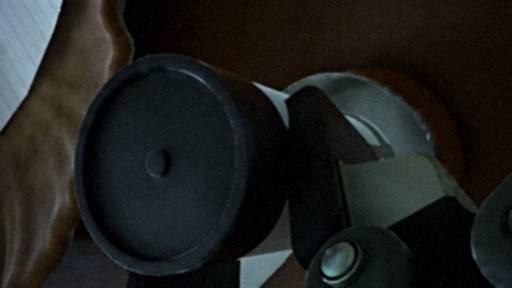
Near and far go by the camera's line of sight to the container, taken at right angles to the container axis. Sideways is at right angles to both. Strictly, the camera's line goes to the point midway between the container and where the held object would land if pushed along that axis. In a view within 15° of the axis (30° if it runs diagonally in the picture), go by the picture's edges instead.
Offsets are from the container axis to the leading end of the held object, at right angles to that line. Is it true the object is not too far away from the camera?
Yes
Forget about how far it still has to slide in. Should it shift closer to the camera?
No
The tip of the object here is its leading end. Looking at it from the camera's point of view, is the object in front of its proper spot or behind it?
front
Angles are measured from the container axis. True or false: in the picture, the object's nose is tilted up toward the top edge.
False
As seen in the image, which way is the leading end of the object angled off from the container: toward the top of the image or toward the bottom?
bottom
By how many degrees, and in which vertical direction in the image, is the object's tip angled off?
12° down
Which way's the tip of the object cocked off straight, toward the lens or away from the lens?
Away
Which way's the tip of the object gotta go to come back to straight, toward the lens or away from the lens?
Toward
